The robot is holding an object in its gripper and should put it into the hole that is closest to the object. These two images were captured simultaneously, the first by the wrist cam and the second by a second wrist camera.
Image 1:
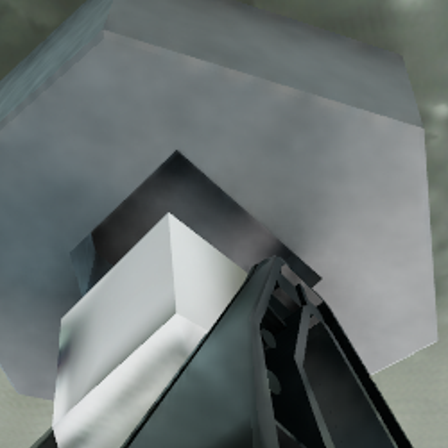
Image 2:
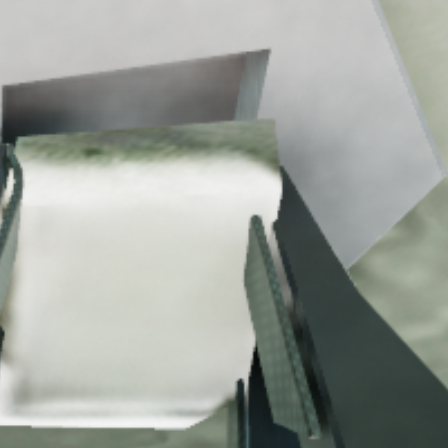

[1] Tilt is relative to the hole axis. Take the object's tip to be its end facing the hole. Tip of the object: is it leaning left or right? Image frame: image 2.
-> Right.

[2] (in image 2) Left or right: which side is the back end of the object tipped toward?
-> Left

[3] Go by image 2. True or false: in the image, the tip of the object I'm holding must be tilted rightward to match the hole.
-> False

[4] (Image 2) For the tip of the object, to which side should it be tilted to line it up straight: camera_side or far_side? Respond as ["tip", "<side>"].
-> ["tip", "camera_side"]

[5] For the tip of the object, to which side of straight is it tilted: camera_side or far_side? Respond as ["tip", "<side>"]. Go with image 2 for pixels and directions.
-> ["tip", "far_side"]

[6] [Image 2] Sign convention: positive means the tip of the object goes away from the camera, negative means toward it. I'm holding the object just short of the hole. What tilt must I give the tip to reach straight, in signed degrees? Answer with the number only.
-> -5
